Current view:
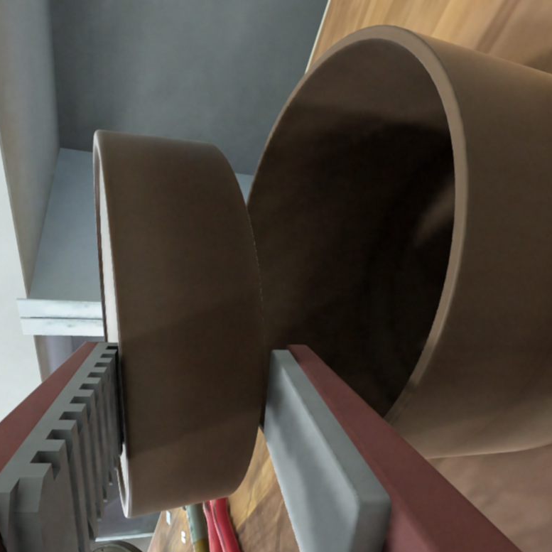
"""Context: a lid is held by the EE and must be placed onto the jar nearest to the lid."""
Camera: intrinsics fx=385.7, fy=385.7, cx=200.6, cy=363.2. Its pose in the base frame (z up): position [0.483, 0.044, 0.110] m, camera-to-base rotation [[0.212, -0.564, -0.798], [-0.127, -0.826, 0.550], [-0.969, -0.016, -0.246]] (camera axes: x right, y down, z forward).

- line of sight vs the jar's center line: 63.2°
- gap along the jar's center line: 2.03 cm
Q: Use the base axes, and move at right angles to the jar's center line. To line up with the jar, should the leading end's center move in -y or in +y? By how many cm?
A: 0.20 cm -y
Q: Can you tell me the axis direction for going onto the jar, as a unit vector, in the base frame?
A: [0.00, 0.00, -1.00]
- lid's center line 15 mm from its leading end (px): (145, 331)
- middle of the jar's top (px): (294, 271)
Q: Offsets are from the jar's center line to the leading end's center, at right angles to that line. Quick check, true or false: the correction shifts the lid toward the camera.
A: True
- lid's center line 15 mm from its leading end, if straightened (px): (145, 326)
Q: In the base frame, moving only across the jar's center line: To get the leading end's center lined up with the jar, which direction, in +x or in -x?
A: +x
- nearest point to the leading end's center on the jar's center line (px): (218, 265)
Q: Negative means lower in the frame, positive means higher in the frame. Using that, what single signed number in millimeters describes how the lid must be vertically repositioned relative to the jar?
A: +17.0 mm
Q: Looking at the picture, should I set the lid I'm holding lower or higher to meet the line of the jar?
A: higher
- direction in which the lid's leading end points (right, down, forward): [0.96, -0.08, 0.26]
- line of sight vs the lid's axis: 75.4°
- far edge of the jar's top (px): (233, 279)
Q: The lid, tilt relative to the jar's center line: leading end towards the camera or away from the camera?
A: away
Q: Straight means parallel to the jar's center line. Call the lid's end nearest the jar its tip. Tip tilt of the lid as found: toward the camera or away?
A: As found, the tip is tilted 1.8° away from the camera.
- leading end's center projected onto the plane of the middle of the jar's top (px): (258, 331)
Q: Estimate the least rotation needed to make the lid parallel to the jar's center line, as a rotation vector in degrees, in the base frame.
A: [-5, 2, 0]
